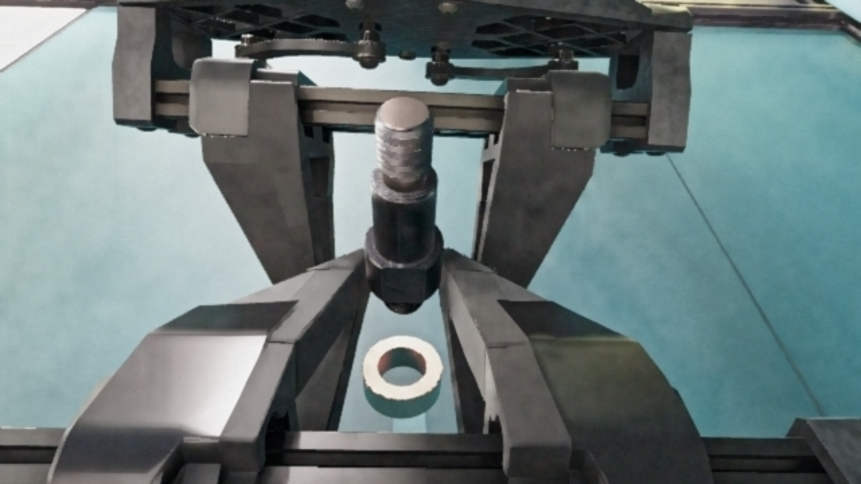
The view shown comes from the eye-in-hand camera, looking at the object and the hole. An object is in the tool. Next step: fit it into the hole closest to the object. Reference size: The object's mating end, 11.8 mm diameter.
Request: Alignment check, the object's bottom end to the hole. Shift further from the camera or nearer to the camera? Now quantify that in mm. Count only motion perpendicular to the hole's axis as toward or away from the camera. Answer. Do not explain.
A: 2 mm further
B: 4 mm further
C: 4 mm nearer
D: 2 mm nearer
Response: D
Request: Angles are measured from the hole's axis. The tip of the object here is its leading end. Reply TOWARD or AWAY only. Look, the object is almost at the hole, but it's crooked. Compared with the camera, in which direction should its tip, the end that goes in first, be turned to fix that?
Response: TOWARD
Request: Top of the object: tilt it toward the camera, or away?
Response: Away
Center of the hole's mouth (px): (402, 366)
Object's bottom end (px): (403, 299)
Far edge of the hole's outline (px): (402, 347)
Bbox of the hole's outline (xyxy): [377, 347, 426, 386]
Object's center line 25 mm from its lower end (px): (403, 244)
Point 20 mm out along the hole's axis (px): (402, 322)
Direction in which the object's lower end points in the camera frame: [-0.04, 0.63, 0.77]
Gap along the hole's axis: 28 mm
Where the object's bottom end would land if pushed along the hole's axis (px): (403, 362)
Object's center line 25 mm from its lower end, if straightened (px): (402, 231)
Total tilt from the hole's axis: 11°
